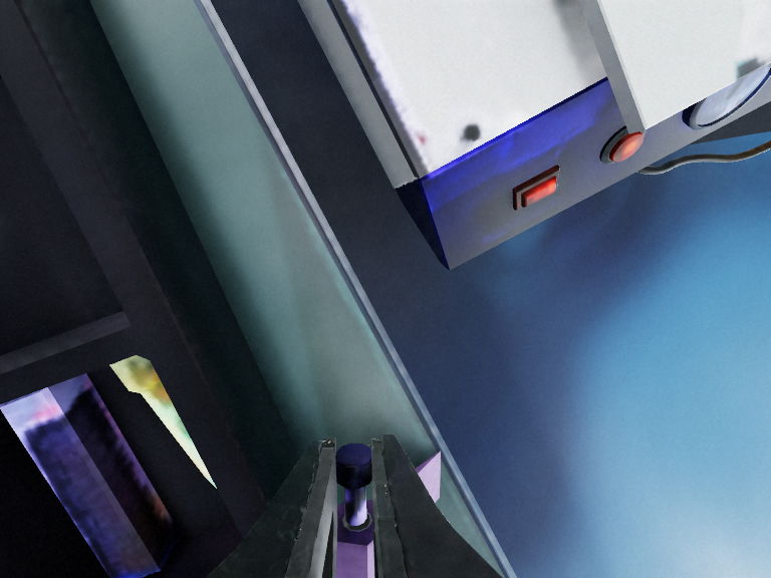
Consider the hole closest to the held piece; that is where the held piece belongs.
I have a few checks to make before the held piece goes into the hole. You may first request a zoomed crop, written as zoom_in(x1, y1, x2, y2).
zoom_in(310, 440, 440, 570)
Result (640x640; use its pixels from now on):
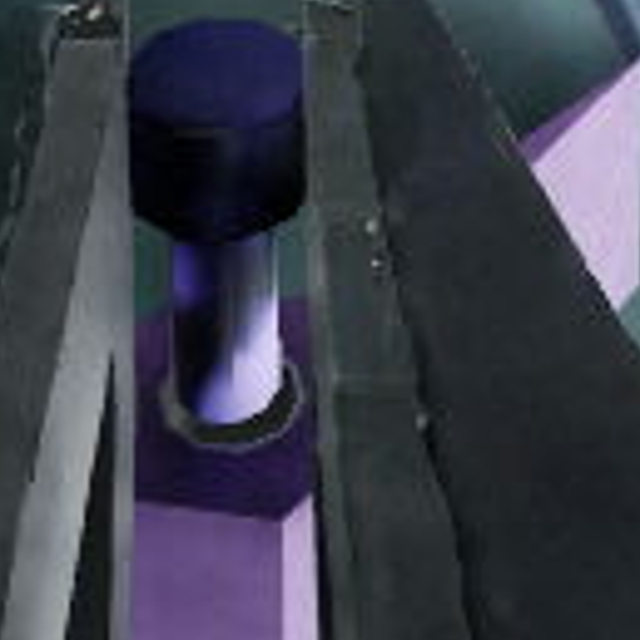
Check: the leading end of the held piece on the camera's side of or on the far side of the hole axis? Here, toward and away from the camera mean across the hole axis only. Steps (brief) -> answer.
Leading end at (225, 391), hole at (231, 395)
Gap along the axis ≈ 1.9 mm
Pushed straight in, it lands at (226, 426)
Its miss has a component of 30.3 px towards the camera
Scale that way ≈ 15.98 px/mm
Offset = 30.3 / 15.98 = 1.9 mm
Final answer: camera's side
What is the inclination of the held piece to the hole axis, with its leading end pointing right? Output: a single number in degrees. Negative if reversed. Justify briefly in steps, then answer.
Leading end at (225, 391)
10 mm back along its center line: (220, 204)
If it were straight, that would be at (222, 202)
The difference has a component of 1.5 px left
At about 22.17 px/mm, that's 1.5 / 22.17 = 0.1 mm
Its back end leans asin(0.1 / 10) = 1° that way, so its leading end points right
Final answer: 1
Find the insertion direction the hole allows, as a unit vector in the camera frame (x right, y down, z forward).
[0.00, 0.98, 0.21]
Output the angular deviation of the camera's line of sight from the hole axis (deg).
49
